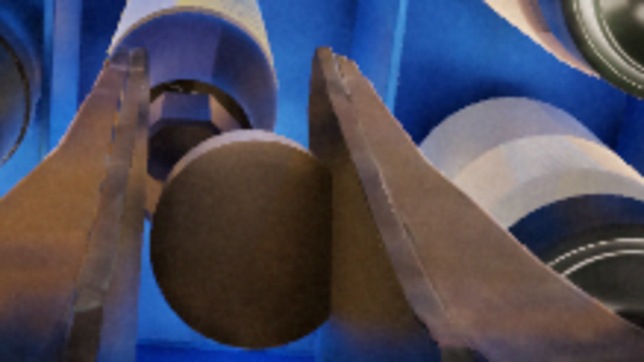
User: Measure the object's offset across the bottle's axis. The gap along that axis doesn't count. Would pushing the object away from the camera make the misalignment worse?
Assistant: No

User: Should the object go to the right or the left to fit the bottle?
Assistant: It should go to the left.

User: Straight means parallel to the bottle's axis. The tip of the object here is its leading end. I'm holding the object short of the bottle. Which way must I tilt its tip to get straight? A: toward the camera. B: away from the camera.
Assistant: A

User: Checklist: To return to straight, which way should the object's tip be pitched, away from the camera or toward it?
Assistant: The tip should be pitched 13° toward the camera.
